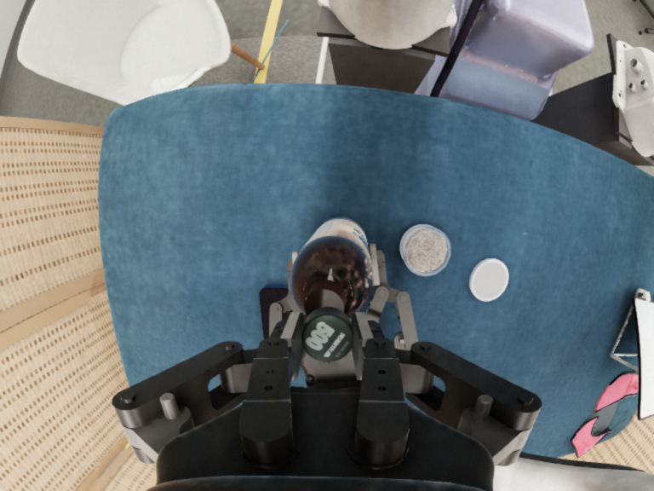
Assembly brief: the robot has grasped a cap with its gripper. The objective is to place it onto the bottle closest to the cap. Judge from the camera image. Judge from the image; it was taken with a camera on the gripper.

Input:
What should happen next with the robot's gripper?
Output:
Tilt the cap's back end 3.2° to the left and 9.8° further from the camera, pivoting on its leading end. Shift the cap 5 mm to the left and 9 mm nearer to the camera. Then slide it straight on.
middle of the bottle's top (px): (324, 308)
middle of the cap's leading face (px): (327, 329)
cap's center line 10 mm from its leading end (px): (327, 335)
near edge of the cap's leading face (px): (332, 307)
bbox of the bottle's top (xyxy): [304, 289, 344, 325]
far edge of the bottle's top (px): (320, 325)
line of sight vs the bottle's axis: 25.5°
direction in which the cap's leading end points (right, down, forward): [0.01, -0.05, 1.00]
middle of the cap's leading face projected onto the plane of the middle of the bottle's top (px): (329, 322)
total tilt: 10.3°
